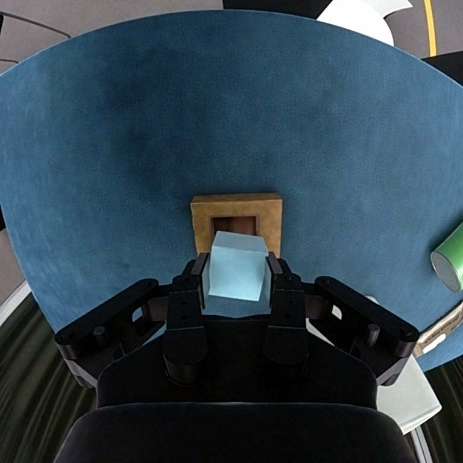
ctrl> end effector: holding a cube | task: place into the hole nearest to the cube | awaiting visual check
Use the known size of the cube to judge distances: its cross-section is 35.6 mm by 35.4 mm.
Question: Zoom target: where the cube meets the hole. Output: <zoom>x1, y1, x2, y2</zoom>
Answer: <zoom>200, 200, 310, 310</zoom>
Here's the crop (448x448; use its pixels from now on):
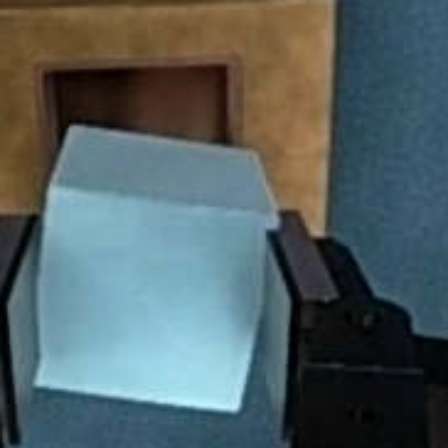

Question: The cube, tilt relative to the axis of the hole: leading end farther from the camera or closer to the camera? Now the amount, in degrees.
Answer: Farther, 11 degrees

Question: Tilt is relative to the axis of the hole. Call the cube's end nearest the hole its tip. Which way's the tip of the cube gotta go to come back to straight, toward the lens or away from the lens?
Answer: Toward

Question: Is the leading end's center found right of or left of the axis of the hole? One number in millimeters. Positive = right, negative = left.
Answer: 1.8

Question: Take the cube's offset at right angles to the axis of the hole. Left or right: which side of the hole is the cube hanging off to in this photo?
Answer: right

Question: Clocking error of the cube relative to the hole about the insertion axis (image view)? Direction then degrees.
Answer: CW 11 deg

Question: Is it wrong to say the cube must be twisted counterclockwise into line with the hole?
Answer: No

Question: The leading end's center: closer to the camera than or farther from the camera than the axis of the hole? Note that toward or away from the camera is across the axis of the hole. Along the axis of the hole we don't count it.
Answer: Farther

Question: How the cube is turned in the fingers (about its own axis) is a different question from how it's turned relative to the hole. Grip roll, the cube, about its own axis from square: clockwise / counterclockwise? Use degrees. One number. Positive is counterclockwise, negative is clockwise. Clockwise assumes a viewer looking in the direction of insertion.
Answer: -9
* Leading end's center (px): x=150, y=224
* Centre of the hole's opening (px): x=141, y=152
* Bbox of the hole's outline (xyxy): [41, 63, 233, 232]
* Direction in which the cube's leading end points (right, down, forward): [0.03, -0.26, 0.97]
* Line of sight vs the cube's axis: 21 degrees
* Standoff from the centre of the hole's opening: 14.6 mm
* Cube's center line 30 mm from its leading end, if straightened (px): x=150, y=318
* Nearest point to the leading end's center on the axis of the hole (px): x=141, y=187
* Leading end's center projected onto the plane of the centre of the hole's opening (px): x=150, y=187
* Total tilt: 11 degrees
